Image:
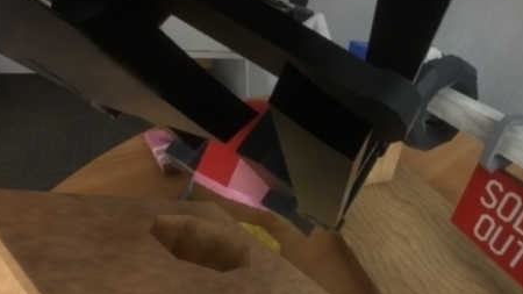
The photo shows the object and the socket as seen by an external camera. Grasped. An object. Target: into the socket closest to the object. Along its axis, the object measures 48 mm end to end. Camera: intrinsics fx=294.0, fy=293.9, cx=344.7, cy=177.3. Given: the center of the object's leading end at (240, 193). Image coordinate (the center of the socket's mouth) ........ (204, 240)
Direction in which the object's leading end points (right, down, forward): [-0.41, 0.91, -0.02]
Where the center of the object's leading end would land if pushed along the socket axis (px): (213, 240)
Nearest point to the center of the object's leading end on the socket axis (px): (232, 191)

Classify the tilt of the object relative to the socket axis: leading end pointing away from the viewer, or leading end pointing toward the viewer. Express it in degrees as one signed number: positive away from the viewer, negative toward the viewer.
-6

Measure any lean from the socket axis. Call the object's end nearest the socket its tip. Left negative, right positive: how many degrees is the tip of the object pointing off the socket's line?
5°

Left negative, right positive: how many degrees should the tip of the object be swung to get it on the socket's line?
-5°
